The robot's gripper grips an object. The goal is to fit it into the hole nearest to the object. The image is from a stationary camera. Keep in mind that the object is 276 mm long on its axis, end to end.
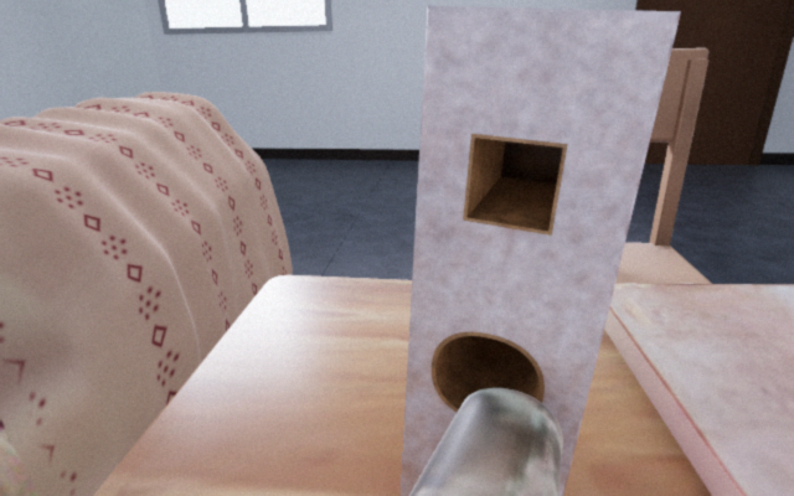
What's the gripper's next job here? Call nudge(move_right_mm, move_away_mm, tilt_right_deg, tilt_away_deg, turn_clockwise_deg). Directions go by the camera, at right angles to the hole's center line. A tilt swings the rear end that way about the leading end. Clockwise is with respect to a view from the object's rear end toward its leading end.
nudge(-8.8, 3.5, 2, 1, 0)

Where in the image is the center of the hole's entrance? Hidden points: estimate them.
[485, 380]

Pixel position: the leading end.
[511, 425]

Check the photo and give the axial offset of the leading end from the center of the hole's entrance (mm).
15.8

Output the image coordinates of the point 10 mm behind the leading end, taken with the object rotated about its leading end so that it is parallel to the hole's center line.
[502, 458]

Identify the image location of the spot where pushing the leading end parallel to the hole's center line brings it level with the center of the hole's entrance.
[522, 382]

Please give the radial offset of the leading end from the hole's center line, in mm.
9.5
